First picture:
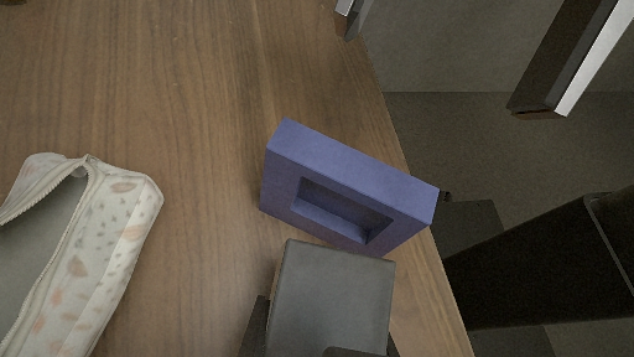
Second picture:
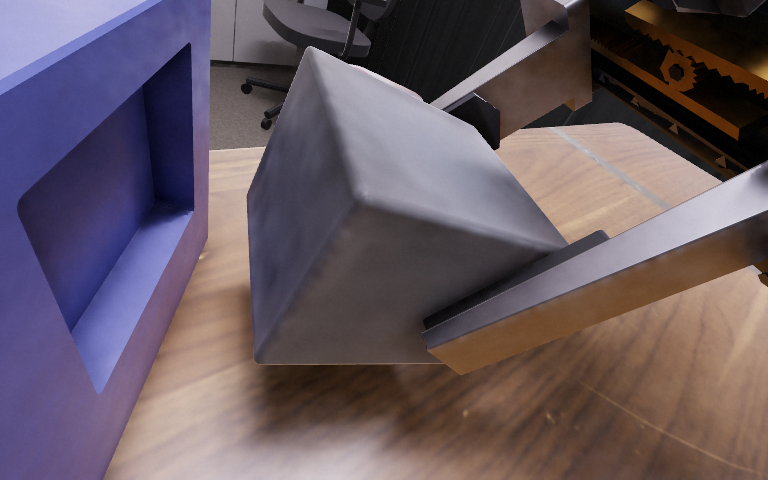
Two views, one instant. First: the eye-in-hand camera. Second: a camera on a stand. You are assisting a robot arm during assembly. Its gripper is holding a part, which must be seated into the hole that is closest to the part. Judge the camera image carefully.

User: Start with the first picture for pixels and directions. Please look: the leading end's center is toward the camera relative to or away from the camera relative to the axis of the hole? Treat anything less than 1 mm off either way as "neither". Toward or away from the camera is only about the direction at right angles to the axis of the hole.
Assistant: toward
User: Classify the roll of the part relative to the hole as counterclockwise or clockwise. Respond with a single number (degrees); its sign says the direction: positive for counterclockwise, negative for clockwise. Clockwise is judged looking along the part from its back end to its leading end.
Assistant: -2
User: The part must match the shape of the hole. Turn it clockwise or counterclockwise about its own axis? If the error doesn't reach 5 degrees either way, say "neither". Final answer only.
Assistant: neither
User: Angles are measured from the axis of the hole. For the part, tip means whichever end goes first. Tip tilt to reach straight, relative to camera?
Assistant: 14° away from the camera.
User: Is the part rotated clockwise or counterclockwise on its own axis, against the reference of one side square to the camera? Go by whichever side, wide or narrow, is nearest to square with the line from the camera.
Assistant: clockwise
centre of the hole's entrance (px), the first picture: (336, 214)
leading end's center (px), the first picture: (333, 252)
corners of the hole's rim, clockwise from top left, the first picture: (301, 175), (395, 220), (365, 245), (289, 209)
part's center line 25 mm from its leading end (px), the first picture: (324, 300)
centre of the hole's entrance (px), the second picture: (147, 208)
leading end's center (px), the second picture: (280, 195)
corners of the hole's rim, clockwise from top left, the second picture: (13, 203), (191, 40), (194, 210), (98, 397)
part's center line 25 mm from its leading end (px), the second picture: (376, 219)
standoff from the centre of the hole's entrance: 24.5 mm
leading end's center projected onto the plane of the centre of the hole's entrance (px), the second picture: (156, 167)
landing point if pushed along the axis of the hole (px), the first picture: (348, 214)
